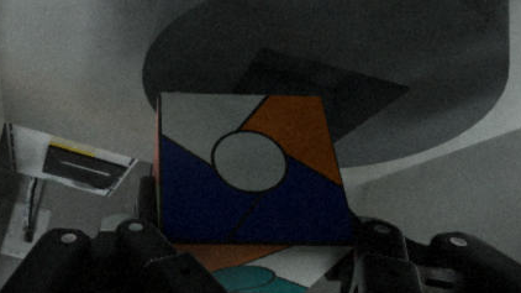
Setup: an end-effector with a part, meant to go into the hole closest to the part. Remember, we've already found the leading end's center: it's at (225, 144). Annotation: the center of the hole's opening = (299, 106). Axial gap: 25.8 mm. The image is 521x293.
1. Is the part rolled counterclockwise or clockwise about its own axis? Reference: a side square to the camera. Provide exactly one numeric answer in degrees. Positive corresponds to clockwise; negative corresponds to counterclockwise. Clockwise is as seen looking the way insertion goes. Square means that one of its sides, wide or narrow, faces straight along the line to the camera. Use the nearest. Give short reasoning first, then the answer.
Across its leading end, its midline runs from (154, 142) to (295, 145)
Square to the camera, that would run from (155, 153) to (299, 134)
So it's rolled about 14° clockwise
=> 14
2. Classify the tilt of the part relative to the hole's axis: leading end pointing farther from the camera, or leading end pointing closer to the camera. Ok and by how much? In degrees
farther, 12°
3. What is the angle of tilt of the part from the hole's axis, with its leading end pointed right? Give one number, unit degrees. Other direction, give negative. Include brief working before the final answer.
Leading end at (225, 144)
50 mm back along its center line: (236, 259)
If it were straight, that would be at (205, 265)
The difference has a component of 31.4 px right
At about 2.79 px/mm, that's 31.4 / 2.79 = 11.3 mm
Its tail end leans asin(11.3 / 50) = 13° that way, so its leading end points left
=> -13
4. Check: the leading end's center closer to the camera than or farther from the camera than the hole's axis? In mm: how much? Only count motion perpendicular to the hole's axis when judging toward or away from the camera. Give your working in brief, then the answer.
Leading end at (225, 144), hole at (299, 106)
Gap along the axis ≈ 25.8 mm
Pushed straight in, it lands at (234, 87)
Its miss has a component of 13.5 px closer to the camera
Scale that way ≈ 1.3 px/mm
Offset = 13.5 / 1.3 = 10.4 mm
=> closer, 10.4 mm
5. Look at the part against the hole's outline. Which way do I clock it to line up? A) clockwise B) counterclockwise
A
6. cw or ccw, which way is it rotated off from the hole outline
ccw
